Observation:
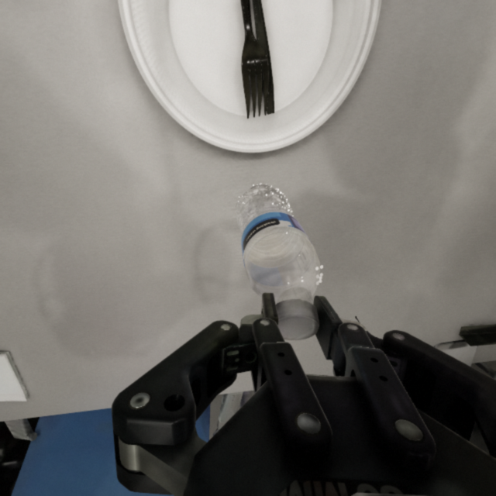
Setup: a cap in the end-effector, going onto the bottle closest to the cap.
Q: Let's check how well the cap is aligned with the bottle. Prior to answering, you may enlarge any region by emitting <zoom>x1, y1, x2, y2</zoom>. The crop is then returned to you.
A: <zoom>260, 280, 360, 380</zoom>
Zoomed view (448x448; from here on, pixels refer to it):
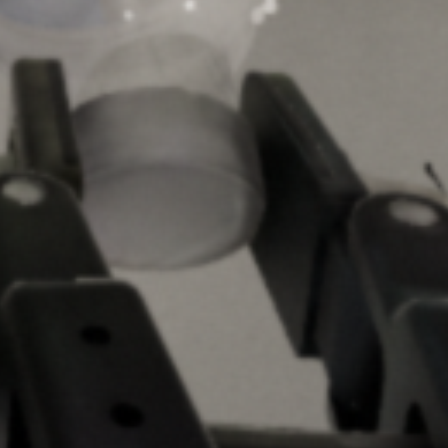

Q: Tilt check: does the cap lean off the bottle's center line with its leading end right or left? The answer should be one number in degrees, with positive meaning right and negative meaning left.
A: 11

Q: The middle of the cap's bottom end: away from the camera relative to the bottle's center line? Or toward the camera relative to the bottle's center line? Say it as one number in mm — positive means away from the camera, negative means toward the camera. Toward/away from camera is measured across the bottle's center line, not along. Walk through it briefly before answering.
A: Leading end at (149, 145), bottle at (170, 137)
Gap along the axis ≈ 5.3 mm
Pushed straight on, it lands at (140, 119)
Its miss has a component of 26.2 px toward the camera
Scale that way ≈ 4.93 px/mm
Offset = 26.2 / 4.93 = 5.3 mm
Answer: -5.3

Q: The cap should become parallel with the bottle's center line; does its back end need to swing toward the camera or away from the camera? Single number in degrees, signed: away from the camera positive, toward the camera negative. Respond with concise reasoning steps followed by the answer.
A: If it were straight, the cap would be seen about 46° from end-on
It's seen about 57° from end-on
Its back end leans 57 - 46 = 11° away from the camera, so its leading end points toward the camera
Answer: -11

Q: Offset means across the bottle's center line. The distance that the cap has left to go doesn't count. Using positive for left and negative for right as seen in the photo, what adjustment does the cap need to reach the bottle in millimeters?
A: -3.2 mm

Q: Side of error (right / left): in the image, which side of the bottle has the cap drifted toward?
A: Left

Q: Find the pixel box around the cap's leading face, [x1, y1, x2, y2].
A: [46, 82, 255, 199]

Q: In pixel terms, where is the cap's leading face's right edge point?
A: (254, 129)

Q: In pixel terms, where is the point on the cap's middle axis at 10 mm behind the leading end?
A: (156, 208)

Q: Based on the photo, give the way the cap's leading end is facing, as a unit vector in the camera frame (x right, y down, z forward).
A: [0.04, -0.68, 0.73]

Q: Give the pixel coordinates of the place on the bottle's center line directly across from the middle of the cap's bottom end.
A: (179, 163)
